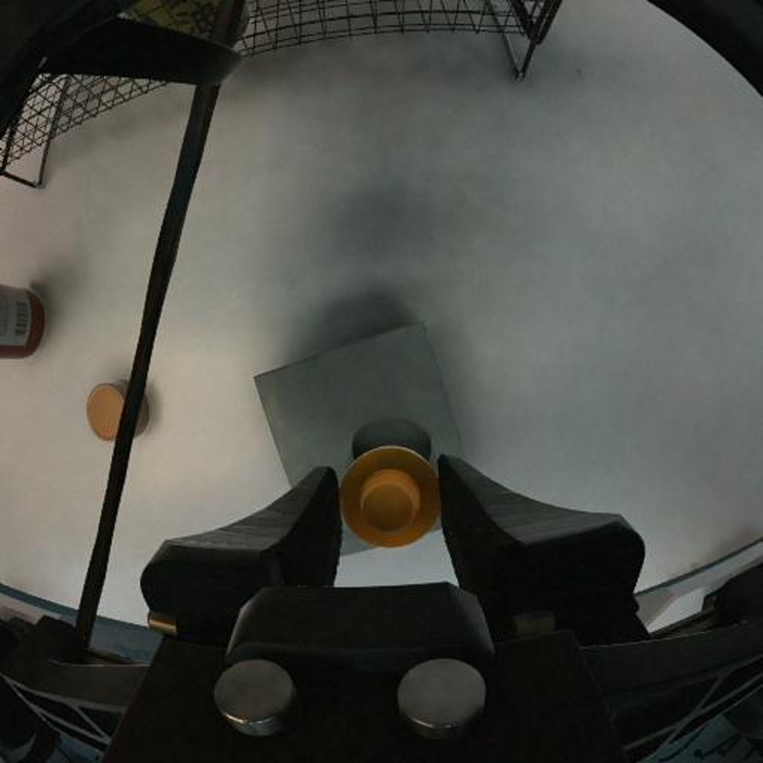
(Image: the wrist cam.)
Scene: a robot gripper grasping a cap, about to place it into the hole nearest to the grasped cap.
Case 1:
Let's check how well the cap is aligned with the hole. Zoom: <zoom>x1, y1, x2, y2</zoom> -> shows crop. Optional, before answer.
<zoom>300, 330, 560, 590</zoom>
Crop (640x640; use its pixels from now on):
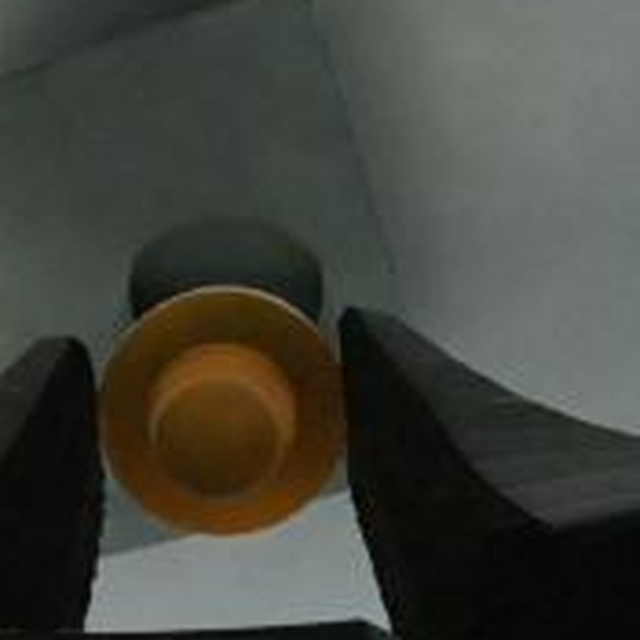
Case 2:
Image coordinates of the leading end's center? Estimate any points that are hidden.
(225, 401)
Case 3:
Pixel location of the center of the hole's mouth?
(225, 327)
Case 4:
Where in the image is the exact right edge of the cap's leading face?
(340, 400)
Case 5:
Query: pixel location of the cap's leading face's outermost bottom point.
(224, 513)
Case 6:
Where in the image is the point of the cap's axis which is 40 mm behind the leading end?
(217, 439)
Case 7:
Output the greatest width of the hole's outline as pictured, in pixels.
228 px
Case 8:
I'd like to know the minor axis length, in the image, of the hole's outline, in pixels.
218 px
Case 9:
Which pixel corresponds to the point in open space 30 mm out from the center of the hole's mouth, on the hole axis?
(224, 382)
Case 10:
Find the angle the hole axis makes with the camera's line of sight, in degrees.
14°
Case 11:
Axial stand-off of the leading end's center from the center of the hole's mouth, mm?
Hard to tell when looking along the axis: probably 21 to 38 mm. A side view would help.
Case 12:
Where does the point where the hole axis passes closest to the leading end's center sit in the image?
(224, 377)
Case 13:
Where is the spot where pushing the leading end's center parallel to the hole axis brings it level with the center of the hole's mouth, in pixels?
(226, 347)
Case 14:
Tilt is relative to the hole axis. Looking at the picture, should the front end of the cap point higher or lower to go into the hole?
higher
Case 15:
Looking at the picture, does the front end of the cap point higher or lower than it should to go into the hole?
lower
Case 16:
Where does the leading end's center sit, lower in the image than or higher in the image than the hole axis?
lower
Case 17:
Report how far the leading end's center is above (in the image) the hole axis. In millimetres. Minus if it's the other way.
-3.5
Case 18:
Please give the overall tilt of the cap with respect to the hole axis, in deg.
13°
